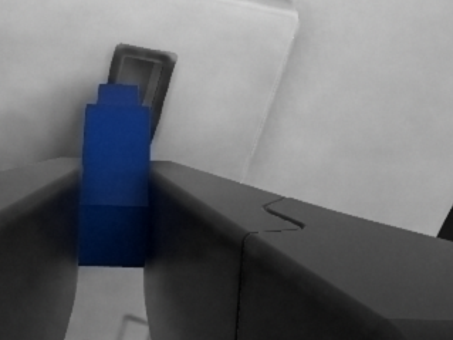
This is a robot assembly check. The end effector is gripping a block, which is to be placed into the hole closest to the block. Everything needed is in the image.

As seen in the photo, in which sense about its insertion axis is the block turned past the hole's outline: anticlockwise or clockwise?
anticlockwise
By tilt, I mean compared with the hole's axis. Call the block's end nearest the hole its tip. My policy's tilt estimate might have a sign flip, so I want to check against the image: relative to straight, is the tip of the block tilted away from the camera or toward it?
The tip is tilted away from the camera.
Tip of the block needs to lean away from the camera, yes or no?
No
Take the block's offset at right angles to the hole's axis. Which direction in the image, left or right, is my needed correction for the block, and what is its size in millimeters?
Right, 2.8 mm
